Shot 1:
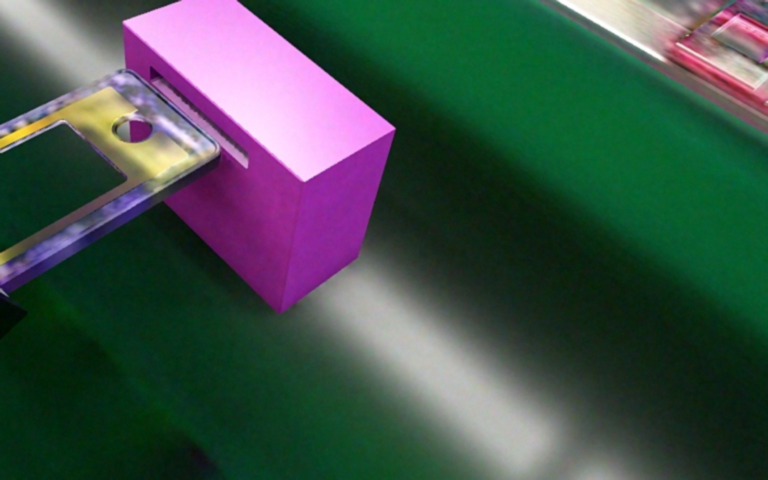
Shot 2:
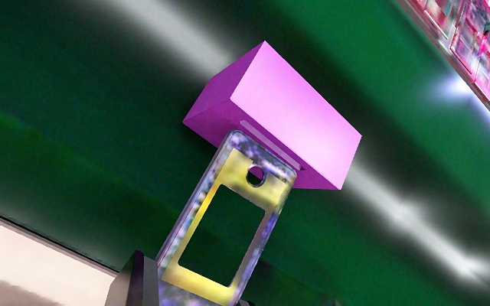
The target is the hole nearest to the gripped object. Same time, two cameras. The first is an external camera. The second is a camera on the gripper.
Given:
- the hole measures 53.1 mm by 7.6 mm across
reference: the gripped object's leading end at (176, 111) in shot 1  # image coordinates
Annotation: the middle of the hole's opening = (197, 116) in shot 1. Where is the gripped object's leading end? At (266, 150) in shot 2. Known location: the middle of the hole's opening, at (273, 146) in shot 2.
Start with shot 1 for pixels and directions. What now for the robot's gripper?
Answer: Swing the gripped object's tail end 3.5° up in the image, pivoting on its leading end. Move the gripped object 4 mm down in the image and 1 mm towards the camera. Then push it straight in.

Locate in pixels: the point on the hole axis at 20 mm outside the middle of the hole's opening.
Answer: (148, 139)

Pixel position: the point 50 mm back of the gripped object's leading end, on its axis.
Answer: (43, 183)

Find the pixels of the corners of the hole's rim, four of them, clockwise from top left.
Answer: (149, 64), (249, 153), (247, 169), (150, 81)

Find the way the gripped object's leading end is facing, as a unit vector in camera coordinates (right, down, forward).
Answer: [0.66, -0.53, 0.54]

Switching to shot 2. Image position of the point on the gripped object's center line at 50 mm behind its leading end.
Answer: (226, 228)

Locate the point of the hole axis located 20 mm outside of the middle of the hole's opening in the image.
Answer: (259, 175)

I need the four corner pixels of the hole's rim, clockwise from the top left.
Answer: (237, 121), (244, 119), (306, 170), (298, 170)

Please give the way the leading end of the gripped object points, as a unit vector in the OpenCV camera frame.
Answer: [0.45, -0.85, 0.28]

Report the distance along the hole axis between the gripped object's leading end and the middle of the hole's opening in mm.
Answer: 6 mm

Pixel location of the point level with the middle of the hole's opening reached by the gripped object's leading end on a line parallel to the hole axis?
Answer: (270, 142)

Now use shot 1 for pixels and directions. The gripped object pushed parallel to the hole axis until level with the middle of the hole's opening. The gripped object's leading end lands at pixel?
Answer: (190, 105)
